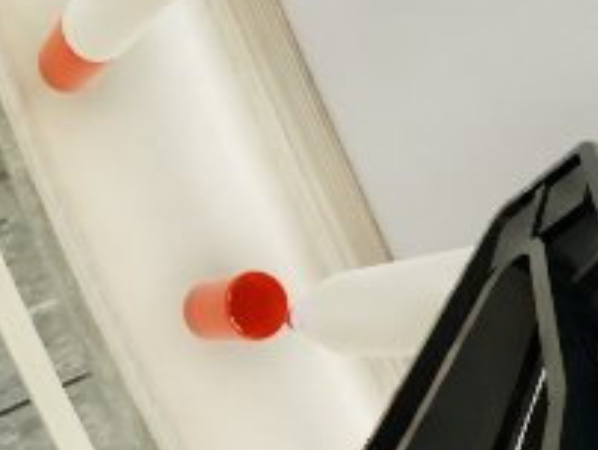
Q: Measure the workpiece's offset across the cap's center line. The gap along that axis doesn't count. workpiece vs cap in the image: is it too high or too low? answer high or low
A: low

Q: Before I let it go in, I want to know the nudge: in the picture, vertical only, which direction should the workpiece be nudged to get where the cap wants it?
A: Up

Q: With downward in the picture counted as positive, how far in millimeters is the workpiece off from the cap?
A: +2.5 mm

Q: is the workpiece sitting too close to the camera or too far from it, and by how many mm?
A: too far from the camera, 3.5 mm

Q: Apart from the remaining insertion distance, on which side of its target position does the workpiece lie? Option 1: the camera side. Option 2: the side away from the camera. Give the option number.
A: 2

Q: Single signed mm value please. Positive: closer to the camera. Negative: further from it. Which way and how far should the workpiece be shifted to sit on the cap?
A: 3.5
